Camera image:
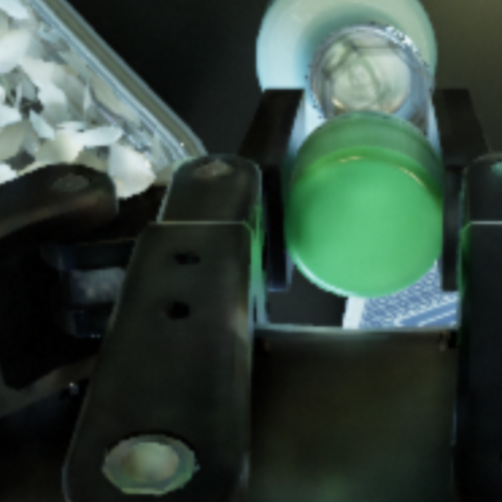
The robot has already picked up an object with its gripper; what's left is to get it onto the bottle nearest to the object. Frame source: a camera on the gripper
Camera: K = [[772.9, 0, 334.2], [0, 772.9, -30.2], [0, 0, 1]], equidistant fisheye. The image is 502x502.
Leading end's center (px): [366, 181]
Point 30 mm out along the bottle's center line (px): [409, 140]
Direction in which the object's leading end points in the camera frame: [0.05, -0.08, 1.00]
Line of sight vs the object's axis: 20.2°
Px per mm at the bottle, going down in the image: 5.6
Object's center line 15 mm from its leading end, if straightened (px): [377, 208]
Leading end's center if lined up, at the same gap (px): [386, 109]
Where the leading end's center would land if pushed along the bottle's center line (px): [361, 170]
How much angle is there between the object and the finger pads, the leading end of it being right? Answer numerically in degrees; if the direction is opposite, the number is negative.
-0.2
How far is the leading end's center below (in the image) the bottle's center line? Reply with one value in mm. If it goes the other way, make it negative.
12.4
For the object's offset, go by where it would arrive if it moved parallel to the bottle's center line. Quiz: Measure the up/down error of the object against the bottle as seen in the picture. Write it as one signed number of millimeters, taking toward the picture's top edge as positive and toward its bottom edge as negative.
-12.4 mm
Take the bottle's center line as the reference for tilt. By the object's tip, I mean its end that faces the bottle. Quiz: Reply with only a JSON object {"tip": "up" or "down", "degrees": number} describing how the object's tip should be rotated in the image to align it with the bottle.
{"tip": "down", "degrees": 4.0}
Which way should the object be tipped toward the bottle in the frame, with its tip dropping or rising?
dropping
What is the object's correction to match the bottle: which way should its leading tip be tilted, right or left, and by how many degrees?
Left, 7.0 degrees
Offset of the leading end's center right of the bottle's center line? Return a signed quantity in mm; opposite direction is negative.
-3.4
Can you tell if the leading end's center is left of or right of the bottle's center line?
Left
